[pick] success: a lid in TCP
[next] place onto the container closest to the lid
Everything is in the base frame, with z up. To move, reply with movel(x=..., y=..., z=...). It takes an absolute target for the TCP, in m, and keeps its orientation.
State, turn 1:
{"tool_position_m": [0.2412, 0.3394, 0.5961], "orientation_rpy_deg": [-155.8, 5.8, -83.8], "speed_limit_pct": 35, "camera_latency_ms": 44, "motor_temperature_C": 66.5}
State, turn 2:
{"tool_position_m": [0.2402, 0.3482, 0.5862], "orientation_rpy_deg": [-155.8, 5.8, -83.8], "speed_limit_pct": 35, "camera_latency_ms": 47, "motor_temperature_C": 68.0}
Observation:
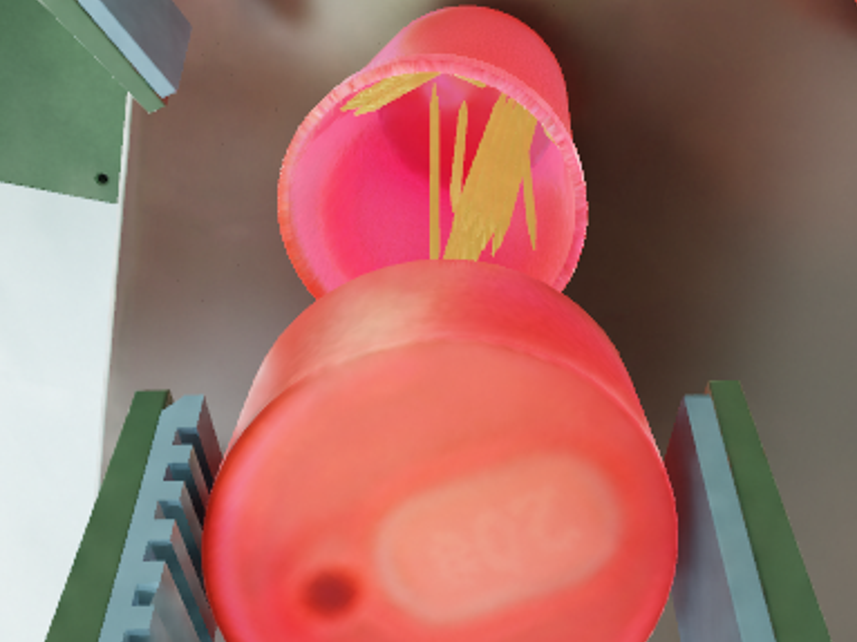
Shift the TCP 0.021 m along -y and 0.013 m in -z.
movel(x=0.2402, y=0.3272, z=0.5732)
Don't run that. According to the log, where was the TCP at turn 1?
[0.2412, 0.3394, 0.5961]
